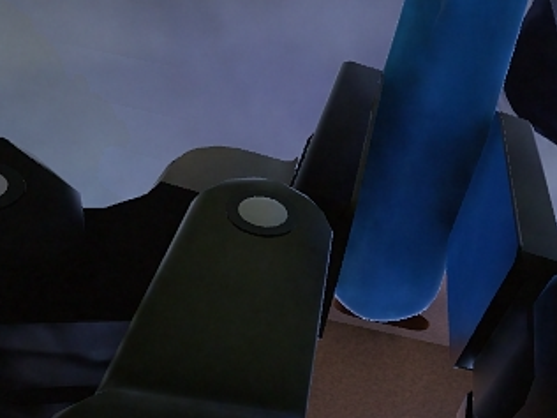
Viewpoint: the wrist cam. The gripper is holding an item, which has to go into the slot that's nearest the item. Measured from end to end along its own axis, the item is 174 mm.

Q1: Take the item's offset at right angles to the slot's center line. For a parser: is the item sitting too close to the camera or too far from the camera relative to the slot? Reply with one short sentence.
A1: It is too close to the camera.
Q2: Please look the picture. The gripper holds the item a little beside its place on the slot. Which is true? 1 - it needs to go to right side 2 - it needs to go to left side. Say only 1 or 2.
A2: 1
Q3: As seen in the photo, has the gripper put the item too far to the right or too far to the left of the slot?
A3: It has put it too far to the left.
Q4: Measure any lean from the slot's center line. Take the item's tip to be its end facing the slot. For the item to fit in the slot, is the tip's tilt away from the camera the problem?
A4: Yes
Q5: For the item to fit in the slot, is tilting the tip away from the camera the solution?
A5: No
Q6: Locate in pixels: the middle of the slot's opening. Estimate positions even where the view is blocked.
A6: (382, 313)
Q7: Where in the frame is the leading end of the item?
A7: (370, 316)
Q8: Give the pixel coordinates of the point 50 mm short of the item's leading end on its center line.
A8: (442, 76)
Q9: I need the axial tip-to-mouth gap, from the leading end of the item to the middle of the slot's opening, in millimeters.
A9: 5.8 mm
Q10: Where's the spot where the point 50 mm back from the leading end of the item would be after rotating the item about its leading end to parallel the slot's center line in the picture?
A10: (436, 61)
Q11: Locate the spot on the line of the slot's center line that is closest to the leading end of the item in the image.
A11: (387, 293)
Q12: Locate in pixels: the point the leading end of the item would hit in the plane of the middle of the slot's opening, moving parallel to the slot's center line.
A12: (364, 338)
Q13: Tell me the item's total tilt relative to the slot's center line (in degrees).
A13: 15 deg
